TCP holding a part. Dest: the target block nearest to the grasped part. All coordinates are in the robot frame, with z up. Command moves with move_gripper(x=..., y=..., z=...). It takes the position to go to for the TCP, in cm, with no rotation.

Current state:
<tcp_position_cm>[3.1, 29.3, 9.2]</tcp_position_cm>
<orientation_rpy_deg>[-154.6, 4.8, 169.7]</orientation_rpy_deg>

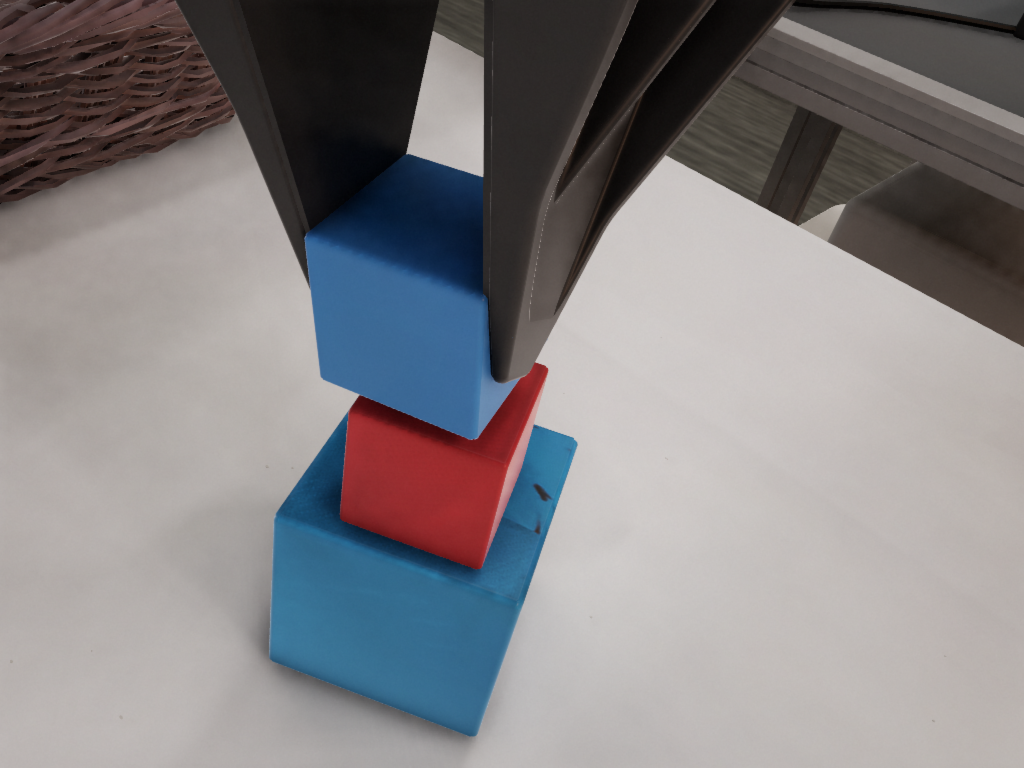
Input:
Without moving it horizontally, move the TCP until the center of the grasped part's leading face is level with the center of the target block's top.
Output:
move_gripper(x=3.1, y=29.3, z=8.6)
